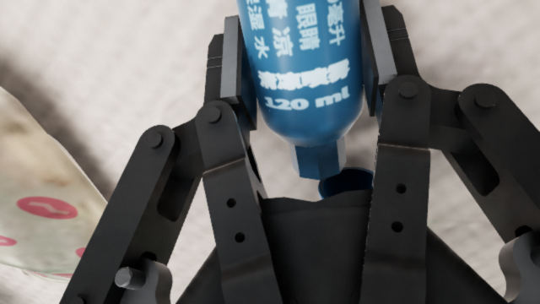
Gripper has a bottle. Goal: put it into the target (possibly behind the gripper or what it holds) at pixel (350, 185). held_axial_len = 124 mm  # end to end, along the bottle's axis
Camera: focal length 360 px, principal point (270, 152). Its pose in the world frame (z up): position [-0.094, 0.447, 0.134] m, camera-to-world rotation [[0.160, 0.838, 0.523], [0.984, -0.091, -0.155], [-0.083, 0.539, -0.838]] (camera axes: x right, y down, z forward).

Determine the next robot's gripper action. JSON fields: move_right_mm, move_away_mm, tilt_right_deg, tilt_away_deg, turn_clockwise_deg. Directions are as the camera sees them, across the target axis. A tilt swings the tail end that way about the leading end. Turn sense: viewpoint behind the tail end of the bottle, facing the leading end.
{"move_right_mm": 12.4, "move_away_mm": -1.3, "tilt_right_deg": 1, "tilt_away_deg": 0, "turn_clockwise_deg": 0}

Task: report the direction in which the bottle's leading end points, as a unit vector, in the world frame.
[1.00, 0.02, 0.00]

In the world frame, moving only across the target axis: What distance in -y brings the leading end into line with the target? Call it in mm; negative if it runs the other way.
-12.4

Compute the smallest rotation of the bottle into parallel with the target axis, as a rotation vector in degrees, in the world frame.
[0, 0, -1]

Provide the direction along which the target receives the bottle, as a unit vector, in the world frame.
[1.00, 0.00, 0.00]

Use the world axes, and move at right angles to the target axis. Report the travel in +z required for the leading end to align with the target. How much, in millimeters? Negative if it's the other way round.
+1.6

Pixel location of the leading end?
(319, 164)

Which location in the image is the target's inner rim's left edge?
(322, 186)

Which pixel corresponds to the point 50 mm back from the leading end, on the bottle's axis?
(303, 47)

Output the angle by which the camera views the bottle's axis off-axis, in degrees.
55 degrees

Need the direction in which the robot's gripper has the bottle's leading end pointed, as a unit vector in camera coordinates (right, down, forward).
[0.18, 0.83, 0.52]

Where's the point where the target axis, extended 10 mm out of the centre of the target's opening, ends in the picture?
(349, 166)

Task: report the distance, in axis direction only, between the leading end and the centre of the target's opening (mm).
11.0 mm

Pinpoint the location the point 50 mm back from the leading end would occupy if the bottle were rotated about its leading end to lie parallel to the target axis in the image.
(306, 46)

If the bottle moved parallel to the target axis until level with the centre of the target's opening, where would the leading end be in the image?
(321, 185)

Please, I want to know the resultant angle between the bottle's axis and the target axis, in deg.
1 degree
